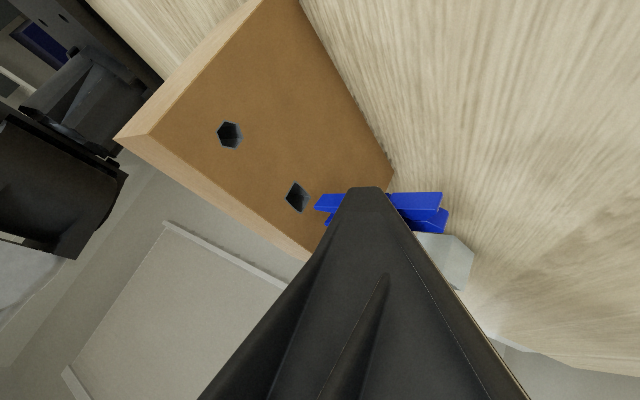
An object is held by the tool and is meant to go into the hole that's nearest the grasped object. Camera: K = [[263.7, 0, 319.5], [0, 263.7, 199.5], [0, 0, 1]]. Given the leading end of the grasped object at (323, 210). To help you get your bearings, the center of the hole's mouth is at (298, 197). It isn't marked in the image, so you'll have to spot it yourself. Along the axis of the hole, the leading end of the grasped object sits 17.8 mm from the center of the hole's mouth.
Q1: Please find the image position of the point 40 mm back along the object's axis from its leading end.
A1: (426, 212)

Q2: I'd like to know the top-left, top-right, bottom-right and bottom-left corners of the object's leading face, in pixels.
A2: (322, 193), (334, 213), (325, 226), (312, 206)

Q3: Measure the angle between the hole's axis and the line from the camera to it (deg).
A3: 42 degrees

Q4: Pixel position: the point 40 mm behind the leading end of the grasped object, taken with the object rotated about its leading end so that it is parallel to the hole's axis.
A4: (423, 231)

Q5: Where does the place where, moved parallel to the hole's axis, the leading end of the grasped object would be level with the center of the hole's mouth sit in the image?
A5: (294, 203)

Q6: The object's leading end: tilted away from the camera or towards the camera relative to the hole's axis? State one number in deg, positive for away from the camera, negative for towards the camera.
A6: 0

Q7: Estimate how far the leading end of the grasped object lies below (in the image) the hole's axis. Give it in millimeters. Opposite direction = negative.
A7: 3

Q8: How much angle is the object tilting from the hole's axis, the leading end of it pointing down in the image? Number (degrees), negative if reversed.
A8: 8

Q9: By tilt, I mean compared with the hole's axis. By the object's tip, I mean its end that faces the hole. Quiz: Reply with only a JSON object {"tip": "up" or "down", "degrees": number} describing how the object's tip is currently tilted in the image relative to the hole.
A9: {"tip": "down", "degrees": 8}

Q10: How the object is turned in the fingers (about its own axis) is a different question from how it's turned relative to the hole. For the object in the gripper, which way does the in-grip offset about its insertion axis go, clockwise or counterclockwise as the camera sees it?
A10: clockwise

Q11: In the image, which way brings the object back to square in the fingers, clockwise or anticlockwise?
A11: anticlockwise

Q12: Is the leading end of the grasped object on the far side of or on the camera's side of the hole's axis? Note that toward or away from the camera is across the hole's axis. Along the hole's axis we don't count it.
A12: camera's side

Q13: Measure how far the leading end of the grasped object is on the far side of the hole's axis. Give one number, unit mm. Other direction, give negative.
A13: -1

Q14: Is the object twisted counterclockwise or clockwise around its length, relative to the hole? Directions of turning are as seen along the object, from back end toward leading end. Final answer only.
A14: clockwise

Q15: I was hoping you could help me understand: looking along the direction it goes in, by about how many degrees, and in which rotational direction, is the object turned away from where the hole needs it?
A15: 17° clockwise
